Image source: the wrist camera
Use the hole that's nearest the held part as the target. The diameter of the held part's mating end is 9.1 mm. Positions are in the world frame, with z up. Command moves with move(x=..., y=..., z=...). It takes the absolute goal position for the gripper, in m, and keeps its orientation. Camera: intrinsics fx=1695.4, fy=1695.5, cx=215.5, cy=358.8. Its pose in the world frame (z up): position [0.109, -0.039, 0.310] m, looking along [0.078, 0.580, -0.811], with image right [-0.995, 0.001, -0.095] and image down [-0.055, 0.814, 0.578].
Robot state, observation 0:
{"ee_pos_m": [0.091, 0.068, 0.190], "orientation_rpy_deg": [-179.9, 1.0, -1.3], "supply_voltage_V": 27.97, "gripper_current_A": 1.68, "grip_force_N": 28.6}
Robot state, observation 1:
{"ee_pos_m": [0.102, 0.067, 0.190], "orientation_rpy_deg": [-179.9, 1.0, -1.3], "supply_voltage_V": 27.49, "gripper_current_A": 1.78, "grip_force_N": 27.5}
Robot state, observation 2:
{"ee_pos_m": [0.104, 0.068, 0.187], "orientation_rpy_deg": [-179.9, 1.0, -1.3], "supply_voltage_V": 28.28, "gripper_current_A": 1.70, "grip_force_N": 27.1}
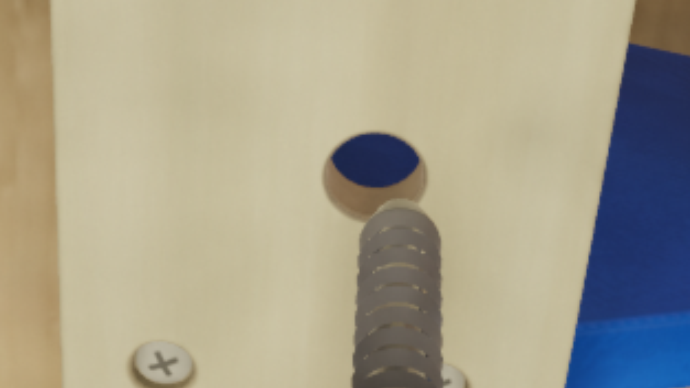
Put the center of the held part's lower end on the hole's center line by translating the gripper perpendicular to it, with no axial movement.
move(x=0.107, y=0.075, z=0.187)
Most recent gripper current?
1.70 A
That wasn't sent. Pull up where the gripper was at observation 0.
[0.091, 0.068, 0.190]
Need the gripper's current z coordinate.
0.187
